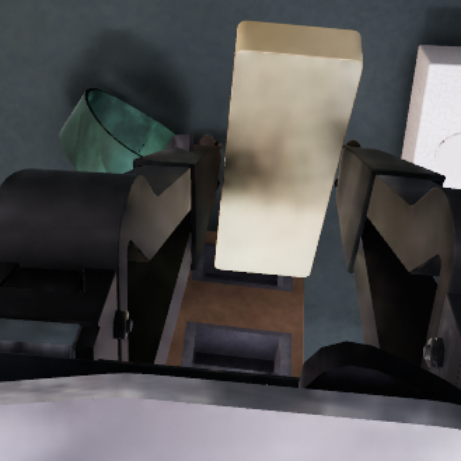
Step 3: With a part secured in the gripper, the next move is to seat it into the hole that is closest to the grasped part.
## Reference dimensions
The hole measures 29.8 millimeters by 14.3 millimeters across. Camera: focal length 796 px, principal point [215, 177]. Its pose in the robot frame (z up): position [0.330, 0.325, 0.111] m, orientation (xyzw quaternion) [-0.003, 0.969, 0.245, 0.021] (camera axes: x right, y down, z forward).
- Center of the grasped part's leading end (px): [262, 258]
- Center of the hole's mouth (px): [237, 349]
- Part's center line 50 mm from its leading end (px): [284, 128]
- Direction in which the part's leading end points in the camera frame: [-0.06, 0.66, 0.75]
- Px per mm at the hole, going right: 2.9
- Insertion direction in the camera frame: [-0.08, 0.65, 0.75]
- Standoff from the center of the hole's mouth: 6.8 cm
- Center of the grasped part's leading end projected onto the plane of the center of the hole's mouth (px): [236, 376]
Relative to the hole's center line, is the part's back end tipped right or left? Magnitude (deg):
Left, 1°
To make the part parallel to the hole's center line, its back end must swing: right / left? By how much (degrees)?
Right, 1°
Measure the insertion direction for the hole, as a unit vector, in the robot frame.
[0.10, 0.93, -0.35]
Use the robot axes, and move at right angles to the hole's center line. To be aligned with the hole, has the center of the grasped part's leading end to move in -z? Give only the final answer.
Yes
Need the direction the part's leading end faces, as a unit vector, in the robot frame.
[0.08, 0.94, -0.35]
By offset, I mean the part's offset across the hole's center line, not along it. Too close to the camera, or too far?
Too close.
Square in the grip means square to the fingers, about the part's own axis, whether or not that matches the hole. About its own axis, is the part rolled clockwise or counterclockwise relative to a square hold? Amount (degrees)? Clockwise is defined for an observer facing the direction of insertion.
Counterclockwise, 1°
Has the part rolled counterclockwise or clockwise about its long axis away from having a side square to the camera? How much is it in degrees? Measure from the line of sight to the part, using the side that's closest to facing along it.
Counterclockwise, 6°
